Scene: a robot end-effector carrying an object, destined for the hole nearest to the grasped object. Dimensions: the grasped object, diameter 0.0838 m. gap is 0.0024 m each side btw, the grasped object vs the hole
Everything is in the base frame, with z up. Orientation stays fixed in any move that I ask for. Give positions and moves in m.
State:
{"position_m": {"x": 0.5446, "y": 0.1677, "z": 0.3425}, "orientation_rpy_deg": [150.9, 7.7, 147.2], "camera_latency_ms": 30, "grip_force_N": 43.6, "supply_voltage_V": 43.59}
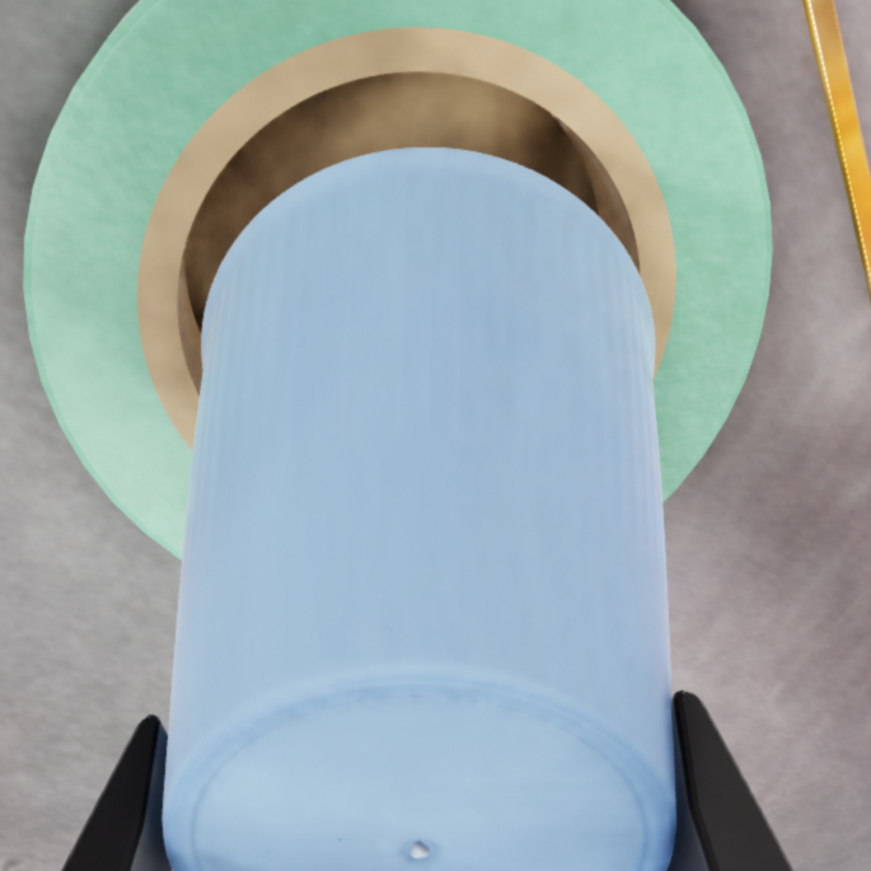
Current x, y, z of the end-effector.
{"x": 0.5446, "y": 0.1677, "z": 0.3425}
